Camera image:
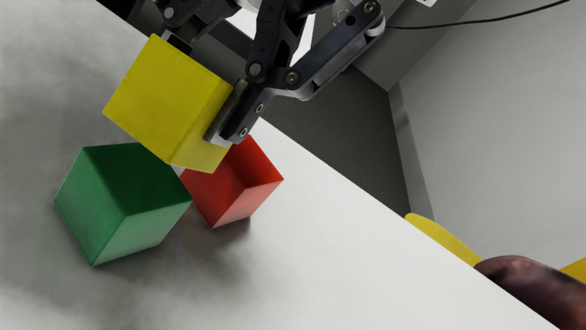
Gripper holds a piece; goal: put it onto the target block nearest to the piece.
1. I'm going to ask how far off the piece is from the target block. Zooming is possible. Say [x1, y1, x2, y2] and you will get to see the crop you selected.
[0, 30, 210, 240]
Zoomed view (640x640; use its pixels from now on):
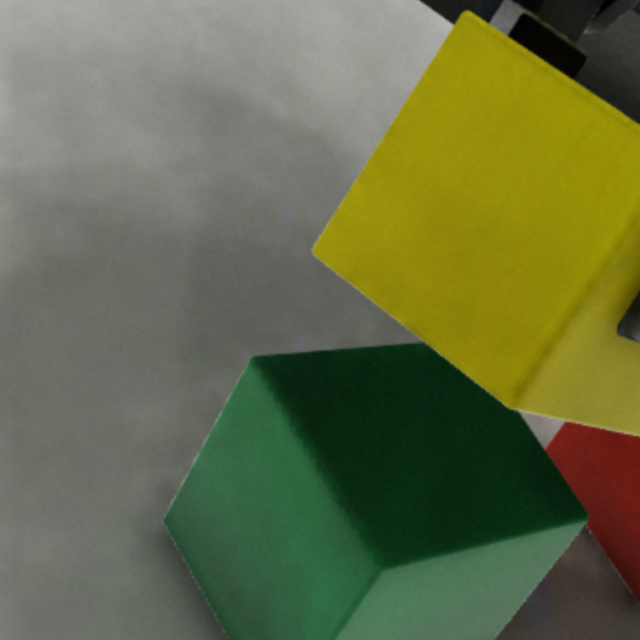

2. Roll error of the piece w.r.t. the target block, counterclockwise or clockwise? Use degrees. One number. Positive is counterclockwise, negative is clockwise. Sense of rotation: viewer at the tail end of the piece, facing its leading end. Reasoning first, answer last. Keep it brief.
Across its leading end, its midline runs from [397, 281] to [586, 427]
Matched to the target block, that would run from [404, 284] to [580, 425]
So it's rolled about 5° counterclockwise
=> 5

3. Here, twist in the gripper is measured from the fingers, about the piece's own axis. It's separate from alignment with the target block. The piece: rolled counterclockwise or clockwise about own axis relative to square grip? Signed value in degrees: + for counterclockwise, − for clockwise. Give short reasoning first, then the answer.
Across its leading end, its midline runs from [397, 281] to [586, 427]
Square in the fingers, that would run from [398, 281] to [586, 427]
So it's rolled about 0°
=> 0

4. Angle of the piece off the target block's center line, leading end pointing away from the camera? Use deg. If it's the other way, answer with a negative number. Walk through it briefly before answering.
If it were straight, the piece would be seen about 53° from end-on
It's seen about 79° from end-on
Its tail end leans 79 - 53 = 26° away from the camera, so its leading end points towards the camera
=> -26

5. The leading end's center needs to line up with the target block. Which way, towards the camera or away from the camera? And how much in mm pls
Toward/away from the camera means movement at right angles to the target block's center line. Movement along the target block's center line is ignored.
0.3 mm towards

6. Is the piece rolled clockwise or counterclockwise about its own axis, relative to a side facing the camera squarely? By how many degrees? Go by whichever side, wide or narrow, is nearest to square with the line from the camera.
32° clockwise

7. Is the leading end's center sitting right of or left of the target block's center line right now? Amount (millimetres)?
0.1 mm right
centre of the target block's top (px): [430, 439]
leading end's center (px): [489, 352]
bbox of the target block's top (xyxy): [248, 335, 594, 569]
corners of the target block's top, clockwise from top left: [248, 353], [470, 335], [594, 517], [380, 569]
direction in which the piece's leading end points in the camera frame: [-0.56, 0.83, 0.06]
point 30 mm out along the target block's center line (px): [501, 333]
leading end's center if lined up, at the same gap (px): [488, 353]
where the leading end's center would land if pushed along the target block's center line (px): [431, 439]
